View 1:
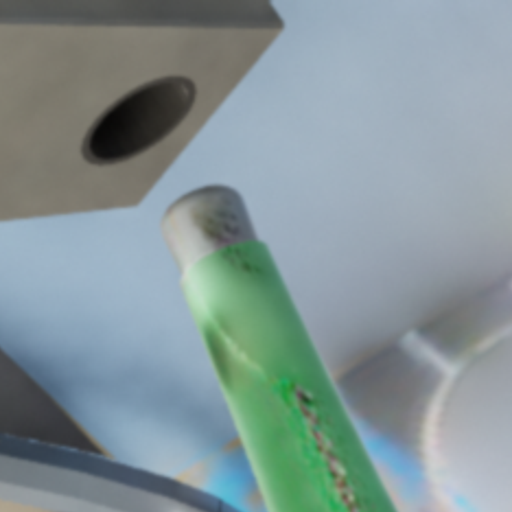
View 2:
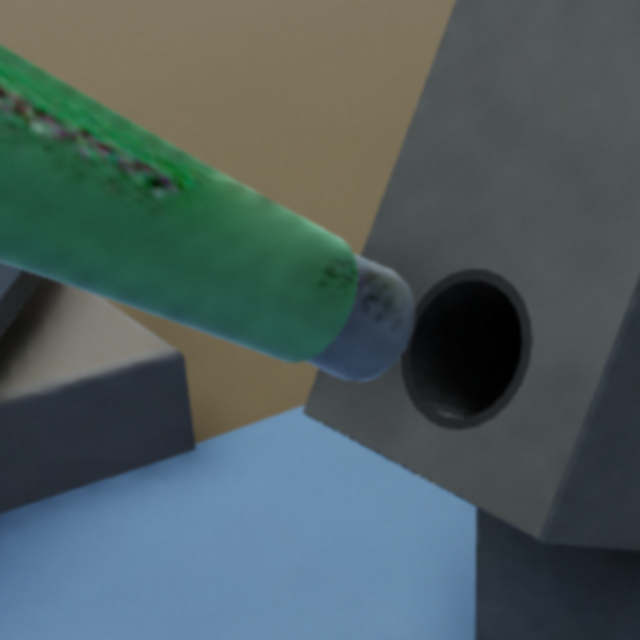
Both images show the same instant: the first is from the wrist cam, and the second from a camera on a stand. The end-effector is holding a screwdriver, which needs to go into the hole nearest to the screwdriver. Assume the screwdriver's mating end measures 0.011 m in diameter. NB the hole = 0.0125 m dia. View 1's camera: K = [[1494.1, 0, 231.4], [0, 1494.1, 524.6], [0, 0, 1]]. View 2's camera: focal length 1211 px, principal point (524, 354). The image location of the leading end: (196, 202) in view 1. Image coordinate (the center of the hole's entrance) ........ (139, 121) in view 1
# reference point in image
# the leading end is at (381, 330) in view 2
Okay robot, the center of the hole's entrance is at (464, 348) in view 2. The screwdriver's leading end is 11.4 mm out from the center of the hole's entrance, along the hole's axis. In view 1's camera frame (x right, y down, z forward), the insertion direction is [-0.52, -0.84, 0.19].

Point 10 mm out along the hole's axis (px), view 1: (185, 193)
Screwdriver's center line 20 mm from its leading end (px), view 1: (267, 363)
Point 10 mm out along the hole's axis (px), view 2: (391, 327)
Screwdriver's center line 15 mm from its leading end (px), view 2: (238, 267)
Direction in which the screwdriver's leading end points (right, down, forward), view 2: [0.60, 0.29, 0.74]
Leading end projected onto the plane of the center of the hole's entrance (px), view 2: (464, 354)
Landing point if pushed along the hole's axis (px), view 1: (143, 119)
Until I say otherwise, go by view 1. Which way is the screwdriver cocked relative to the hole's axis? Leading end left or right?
Right
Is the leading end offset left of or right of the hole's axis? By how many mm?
0 mm
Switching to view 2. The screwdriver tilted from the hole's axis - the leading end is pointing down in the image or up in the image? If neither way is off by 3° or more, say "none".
Down
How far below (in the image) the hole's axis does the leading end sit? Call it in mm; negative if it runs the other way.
0
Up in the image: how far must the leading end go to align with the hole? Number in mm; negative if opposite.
0
